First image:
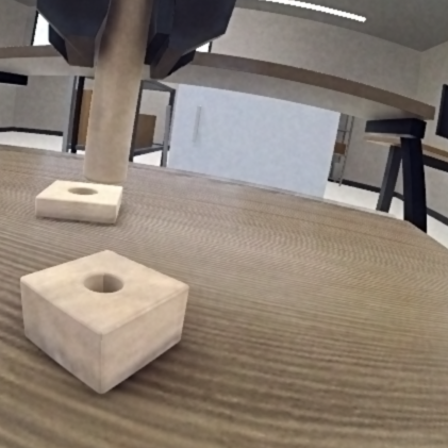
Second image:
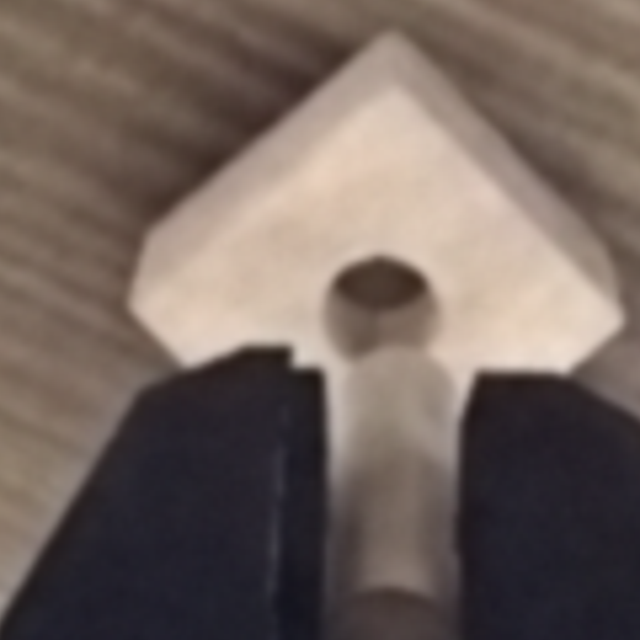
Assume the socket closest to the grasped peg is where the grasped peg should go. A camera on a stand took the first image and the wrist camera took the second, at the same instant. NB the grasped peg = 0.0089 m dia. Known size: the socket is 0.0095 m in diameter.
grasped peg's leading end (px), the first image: (104, 178)
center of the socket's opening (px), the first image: (103, 281)
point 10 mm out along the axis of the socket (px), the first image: (105, 242)
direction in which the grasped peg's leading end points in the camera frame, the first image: [-0.18, 0.91, 0.37]
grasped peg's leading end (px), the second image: (399, 402)
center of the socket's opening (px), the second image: (380, 316)
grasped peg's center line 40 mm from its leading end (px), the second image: (391, 618)
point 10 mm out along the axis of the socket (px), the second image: (379, 362)
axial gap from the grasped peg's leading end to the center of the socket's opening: 25.1 mm
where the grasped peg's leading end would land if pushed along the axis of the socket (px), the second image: (399, 280)
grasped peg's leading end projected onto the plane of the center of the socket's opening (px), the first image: (97, 287)
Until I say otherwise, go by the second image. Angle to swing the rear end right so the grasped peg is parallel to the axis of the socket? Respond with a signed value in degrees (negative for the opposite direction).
1
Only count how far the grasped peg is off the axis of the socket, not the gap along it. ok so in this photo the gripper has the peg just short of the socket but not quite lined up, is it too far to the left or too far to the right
too far to the right
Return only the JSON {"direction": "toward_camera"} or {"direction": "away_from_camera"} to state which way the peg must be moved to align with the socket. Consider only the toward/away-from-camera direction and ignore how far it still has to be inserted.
{"direction": "away_from_camera"}
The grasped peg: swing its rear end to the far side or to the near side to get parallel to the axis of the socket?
far side
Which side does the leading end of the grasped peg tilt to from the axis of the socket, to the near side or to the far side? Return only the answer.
far side
